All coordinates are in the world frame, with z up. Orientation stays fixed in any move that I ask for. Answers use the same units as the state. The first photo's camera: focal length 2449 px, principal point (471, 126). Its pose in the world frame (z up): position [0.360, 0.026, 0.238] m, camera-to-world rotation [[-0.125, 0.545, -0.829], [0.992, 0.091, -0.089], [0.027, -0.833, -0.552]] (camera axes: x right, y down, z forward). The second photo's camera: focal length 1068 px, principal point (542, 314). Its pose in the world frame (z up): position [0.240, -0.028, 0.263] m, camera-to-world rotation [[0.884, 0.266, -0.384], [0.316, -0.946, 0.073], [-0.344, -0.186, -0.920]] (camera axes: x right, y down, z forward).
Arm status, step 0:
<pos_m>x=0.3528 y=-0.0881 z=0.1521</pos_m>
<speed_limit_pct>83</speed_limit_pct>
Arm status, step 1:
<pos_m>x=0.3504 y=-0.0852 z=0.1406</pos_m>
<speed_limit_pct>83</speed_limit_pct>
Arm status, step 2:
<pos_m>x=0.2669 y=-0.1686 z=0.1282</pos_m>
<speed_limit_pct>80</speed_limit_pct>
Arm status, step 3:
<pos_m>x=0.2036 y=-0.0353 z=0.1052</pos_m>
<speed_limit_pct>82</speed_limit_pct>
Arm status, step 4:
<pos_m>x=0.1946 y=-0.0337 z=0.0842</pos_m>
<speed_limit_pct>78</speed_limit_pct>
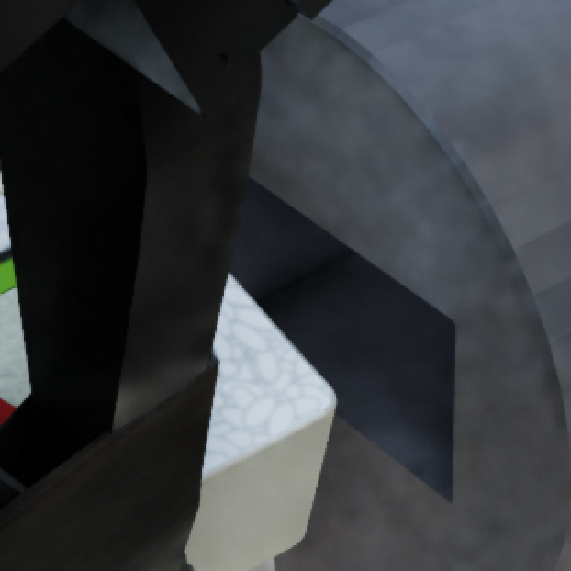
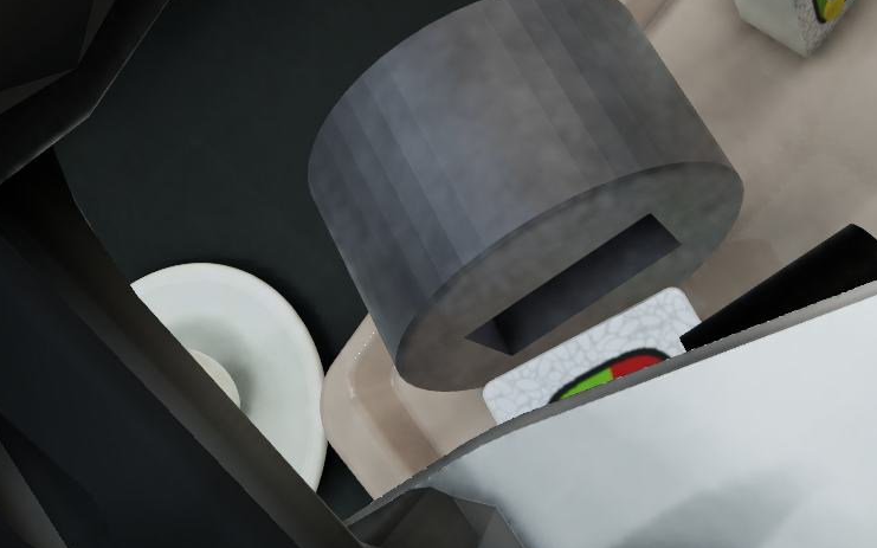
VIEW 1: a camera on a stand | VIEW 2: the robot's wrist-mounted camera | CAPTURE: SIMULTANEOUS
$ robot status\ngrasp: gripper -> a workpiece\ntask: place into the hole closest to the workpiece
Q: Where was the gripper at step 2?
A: x=0.2669 y=-0.1686 z=0.1282

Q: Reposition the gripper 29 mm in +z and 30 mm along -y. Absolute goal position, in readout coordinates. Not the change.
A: x=0.1946 y=-0.0637 z=0.1132

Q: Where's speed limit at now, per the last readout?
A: 78%

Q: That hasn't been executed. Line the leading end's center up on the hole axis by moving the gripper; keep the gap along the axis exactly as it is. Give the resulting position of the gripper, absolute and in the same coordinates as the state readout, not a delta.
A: x=0.1974 y=-0.0305 z=0.0836
